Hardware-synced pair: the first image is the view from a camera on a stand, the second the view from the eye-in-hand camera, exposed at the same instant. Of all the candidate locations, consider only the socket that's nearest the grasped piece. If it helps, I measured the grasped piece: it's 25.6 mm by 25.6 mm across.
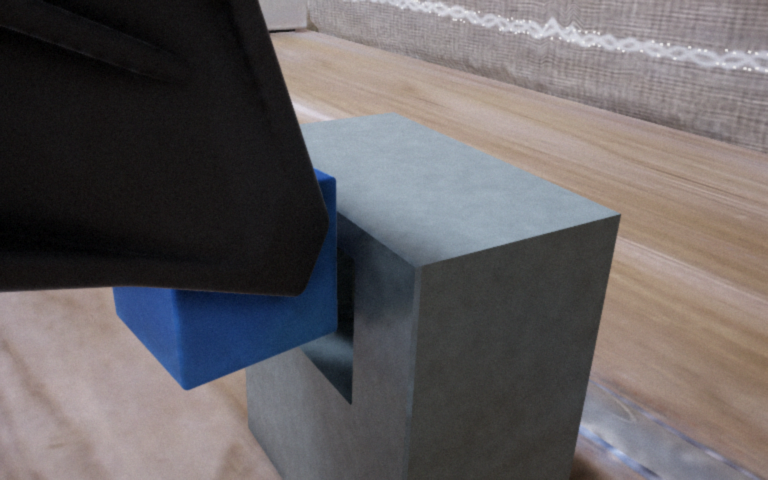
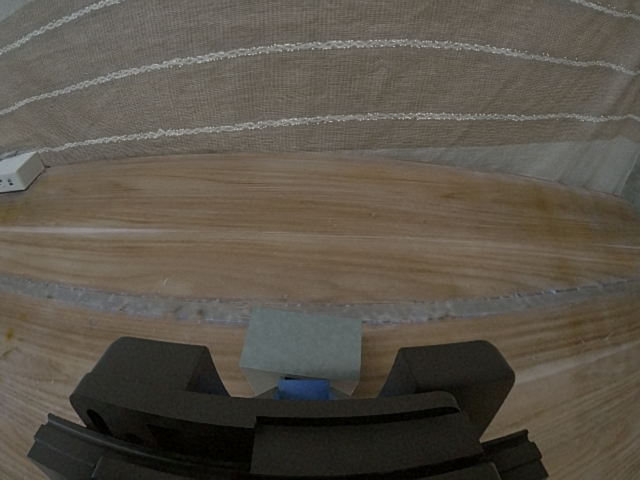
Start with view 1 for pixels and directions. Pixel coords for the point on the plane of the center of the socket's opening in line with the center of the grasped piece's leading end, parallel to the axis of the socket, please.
(315, 225)

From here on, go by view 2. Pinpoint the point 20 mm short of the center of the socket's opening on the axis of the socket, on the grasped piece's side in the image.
(300, 417)

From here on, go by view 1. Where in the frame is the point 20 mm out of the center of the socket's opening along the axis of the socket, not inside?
(201, 329)

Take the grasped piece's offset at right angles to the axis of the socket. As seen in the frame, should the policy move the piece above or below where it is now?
Below

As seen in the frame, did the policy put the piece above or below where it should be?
Above

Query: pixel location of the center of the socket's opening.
(314, 299)

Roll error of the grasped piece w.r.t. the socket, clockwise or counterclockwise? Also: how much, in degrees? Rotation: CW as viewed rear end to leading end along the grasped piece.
counterclockwise, 1 deg

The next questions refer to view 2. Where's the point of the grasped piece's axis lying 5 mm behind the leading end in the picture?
(304, 394)

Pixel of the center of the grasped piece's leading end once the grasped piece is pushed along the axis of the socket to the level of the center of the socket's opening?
(305, 378)

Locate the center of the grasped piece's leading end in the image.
(304, 385)

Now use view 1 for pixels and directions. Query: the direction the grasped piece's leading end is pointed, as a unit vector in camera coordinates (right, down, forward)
[0.78, -0.25, 0.58]

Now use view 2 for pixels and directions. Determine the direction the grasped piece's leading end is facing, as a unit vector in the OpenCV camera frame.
[-0.02, -0.73, 0.68]

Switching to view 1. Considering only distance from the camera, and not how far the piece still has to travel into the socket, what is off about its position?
It is too close to the camera

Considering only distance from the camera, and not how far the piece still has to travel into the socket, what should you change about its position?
Move it farther from the camera

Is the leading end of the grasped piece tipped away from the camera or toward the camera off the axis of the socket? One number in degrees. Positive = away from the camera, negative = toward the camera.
+6

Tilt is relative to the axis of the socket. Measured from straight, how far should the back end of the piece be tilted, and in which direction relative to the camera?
6°, away from the camera

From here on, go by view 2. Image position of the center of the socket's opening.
(304, 385)

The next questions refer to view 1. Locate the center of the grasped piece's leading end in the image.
(292, 230)
